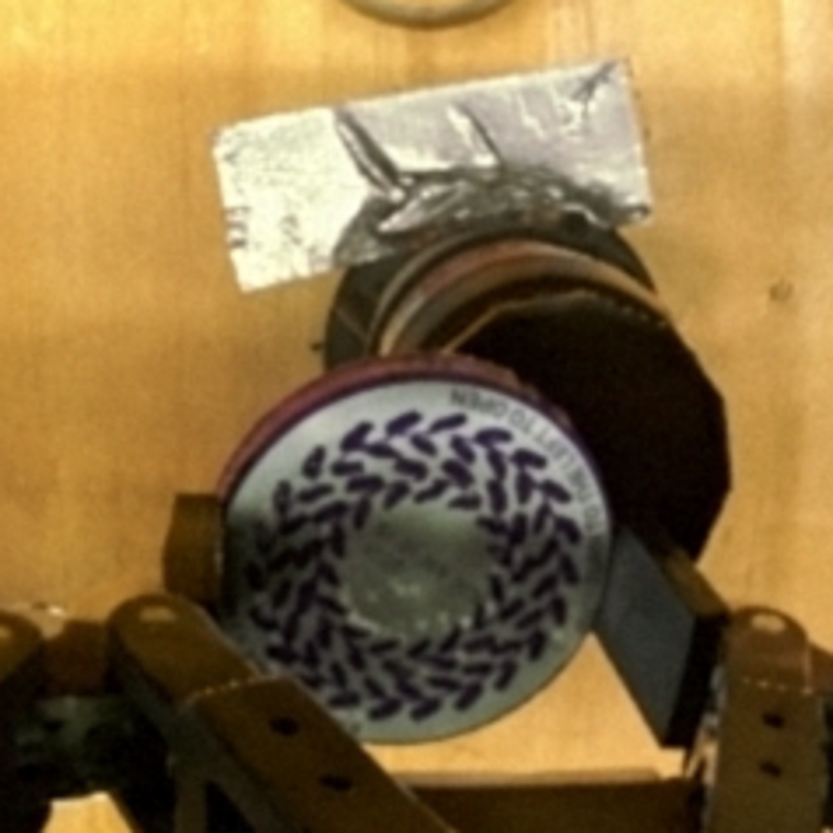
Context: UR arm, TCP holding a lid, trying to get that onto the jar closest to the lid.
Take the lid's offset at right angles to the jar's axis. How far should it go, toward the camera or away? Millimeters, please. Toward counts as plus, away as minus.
+2.3 mm
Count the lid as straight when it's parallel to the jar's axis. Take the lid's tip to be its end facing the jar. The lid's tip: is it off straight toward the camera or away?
Toward, by 8.9°.
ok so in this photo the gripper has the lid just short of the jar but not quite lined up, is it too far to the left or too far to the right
too far to the left
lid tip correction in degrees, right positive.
7.6
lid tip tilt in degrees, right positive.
-7.6
